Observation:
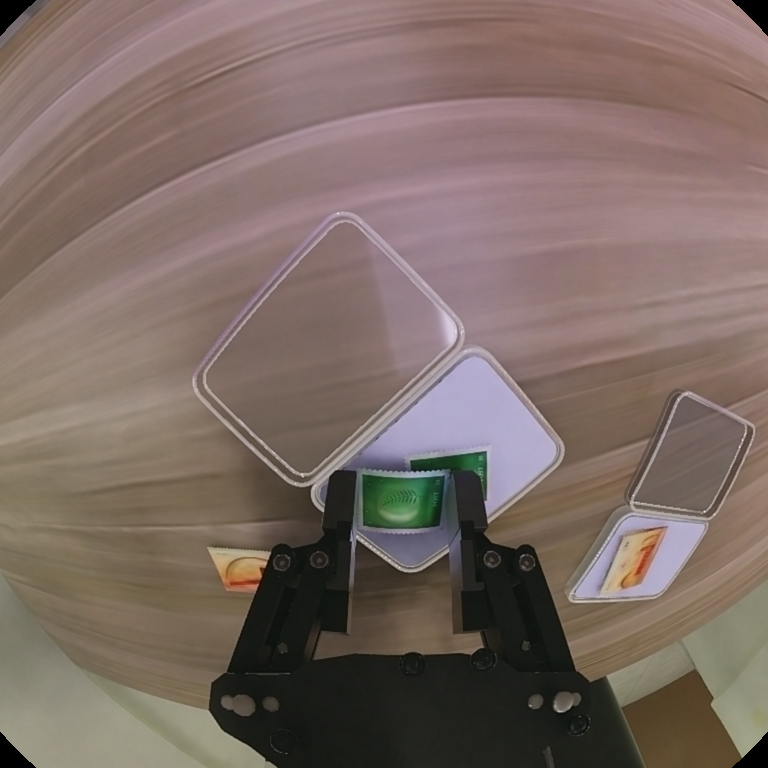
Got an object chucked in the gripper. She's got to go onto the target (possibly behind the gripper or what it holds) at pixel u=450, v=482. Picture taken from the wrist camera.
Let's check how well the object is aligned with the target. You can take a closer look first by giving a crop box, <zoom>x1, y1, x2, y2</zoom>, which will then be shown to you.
<zoom>280, 350, 560, 630</zoom>
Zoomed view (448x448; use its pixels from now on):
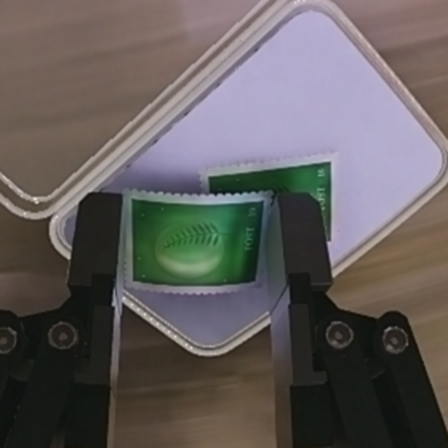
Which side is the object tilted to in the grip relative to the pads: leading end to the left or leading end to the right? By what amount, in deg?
Unclear from this view: probably between 19 degrees left and 14 degrees right. I'd look again from closer, or from another side.
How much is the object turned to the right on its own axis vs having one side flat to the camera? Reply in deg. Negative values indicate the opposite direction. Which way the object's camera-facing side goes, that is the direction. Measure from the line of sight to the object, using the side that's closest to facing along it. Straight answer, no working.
4
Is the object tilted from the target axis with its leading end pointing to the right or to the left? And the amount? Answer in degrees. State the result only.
0 degrees
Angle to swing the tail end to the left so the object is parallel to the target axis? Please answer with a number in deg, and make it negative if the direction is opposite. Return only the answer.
0
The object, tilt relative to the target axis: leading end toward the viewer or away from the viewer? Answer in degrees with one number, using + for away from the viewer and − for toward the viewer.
0
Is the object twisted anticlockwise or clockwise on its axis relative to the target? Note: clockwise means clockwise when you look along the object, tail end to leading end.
clockwise
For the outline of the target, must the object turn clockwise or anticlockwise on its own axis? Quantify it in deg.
anticlockwise, 8 degrees
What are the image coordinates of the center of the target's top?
(272, 211)
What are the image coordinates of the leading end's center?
(196, 241)
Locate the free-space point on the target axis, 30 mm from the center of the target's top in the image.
(296, 298)
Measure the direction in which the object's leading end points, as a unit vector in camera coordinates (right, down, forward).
[0.02, -0.26, 0.97]
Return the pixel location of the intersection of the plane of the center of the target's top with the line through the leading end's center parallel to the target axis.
(195, 224)
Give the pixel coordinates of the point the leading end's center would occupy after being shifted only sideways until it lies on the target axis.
(277, 227)
